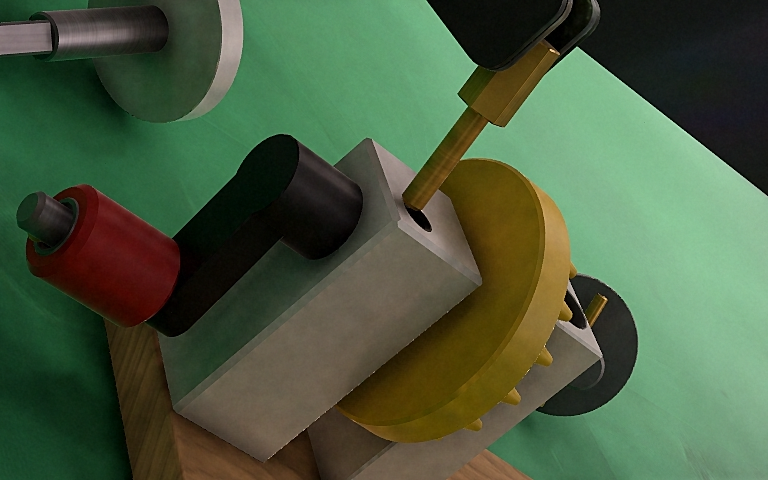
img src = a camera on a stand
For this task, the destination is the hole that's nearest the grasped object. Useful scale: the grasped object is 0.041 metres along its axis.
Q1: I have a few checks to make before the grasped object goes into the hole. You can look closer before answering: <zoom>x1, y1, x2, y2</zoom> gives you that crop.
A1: <zoom>360, 70, 560, 270</zoom>
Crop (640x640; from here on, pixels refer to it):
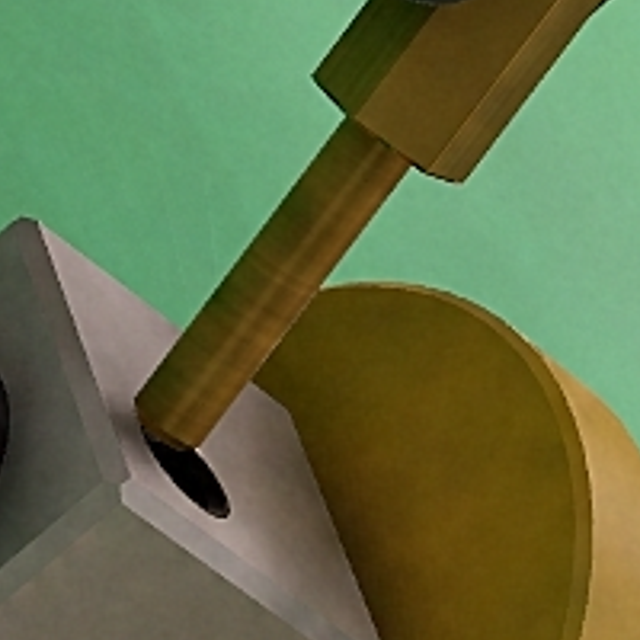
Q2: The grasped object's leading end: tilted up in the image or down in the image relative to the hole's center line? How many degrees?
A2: 12° down
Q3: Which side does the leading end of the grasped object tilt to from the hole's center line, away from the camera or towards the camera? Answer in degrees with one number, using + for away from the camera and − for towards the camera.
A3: -6
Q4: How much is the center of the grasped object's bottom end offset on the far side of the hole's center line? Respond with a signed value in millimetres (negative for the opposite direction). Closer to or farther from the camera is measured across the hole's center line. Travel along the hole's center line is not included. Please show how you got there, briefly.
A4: Leading end at x=159, y=432, hole at x=185, y=467
Gap along the axis ≈ 0.9 mm
Pushed straight in, it lands at x=148, y=442
Its miss has a component of 11.9 px towards the camera
Scale that way ≈ 4.78 px/mm
Offset = 11.9 / 4.78 = 2.5 mm
Answer: -2.5
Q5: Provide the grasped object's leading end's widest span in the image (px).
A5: 82
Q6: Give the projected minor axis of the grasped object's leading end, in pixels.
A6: 16
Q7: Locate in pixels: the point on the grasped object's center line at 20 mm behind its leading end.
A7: x=355, y=172
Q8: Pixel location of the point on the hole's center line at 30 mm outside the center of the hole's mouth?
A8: x=552, y=157
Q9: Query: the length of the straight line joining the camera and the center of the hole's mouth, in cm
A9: 39.5 cm
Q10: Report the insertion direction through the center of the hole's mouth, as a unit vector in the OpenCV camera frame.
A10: [-0.73, 0.61, 0.31]
